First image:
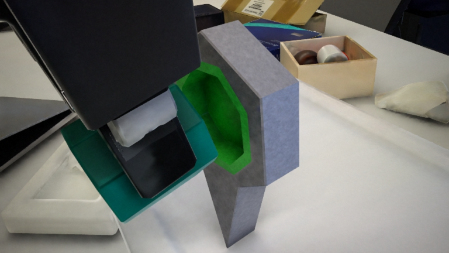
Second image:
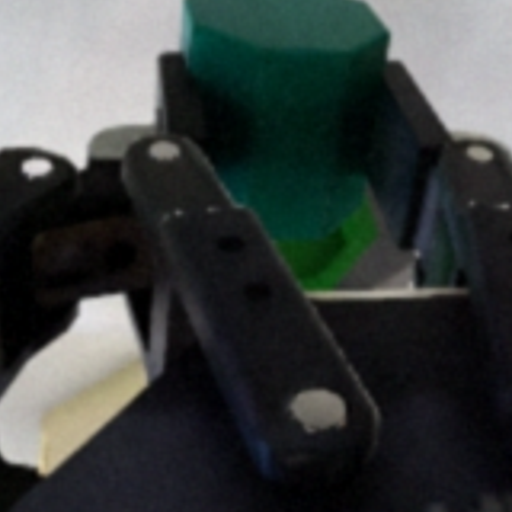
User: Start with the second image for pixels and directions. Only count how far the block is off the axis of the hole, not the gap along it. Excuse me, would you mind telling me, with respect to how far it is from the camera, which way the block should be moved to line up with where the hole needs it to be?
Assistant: Farther from the camera
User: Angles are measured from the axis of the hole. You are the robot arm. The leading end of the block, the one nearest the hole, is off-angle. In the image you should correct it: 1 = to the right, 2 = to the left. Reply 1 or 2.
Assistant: 1
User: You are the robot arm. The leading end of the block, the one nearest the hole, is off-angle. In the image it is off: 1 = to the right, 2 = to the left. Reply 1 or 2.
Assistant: 2
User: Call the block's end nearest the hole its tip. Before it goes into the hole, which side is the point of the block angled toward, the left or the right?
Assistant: It's angled toward the left.
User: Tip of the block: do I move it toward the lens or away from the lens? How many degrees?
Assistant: Away from the lens, 15°
